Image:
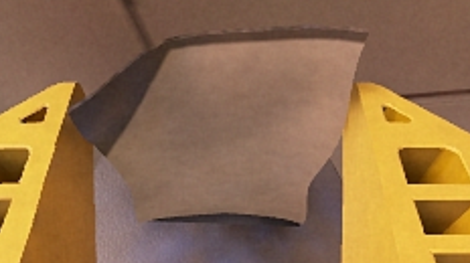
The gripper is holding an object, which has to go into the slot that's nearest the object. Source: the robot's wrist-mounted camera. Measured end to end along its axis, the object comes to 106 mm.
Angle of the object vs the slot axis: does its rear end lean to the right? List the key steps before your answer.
Leading end at [220, 217]
50 mm back along its center line: [222, 161]
If it were straight, that would be at [239, 160]
The difference has a component of 16.0 px to the left
At about 3.84 px/mm, that's 16.0 / 3.84 = 4.2 mm
Its rear end leans asin(4.2 / 50) = 5° that way, so its leading end points to the right
Final answer: No
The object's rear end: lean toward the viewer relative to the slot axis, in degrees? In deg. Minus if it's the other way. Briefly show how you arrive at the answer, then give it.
If it were straight, the object would be seen about 18° from end-on
It's seen about 17° from end-on
Its rear end leans 18 - 17 = 1° toward the viewer, so its leading end points away from the viewer
Final answer: +1
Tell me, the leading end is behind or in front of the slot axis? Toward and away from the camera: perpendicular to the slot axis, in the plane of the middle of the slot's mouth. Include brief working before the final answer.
Leading end at [220, 217], slot at [220, 215]
Gap along the axis ≈ 4.7 mm
Pushed straight in, it lands at [219, 221]
Its miss has a component of 6.1 px toward the viewer
Scale that way ≈ 2.68 px/mm
Offset = 6.1 / 2.68 = 2.3 mm
Final answer: In front
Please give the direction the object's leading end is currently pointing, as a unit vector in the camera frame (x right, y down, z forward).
[0.00, 0.35, 0.94]
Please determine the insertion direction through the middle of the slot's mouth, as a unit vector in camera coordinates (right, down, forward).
[-0.09, 0.36, 0.93]
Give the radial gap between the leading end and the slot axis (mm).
2.3 mm
